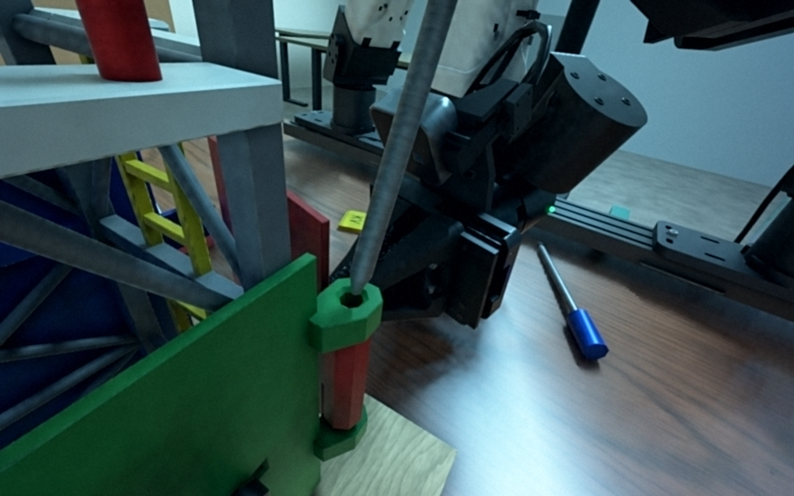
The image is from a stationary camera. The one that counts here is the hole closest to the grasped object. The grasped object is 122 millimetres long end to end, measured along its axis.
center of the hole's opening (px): (351, 296)
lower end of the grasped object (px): (354, 293)
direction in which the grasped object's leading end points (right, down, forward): [-0.30, 0.91, 0.30]
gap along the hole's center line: 3.9 mm
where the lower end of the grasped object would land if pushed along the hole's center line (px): (354, 304)

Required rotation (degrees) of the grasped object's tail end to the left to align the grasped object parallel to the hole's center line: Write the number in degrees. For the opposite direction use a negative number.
12

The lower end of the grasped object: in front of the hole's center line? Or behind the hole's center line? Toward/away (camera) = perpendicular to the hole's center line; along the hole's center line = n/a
in front

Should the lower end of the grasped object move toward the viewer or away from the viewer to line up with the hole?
away

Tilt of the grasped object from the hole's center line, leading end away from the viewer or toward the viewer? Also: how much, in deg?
14° toward

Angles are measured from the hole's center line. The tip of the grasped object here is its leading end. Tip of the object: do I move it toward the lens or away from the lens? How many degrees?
Away from the lens, 14°
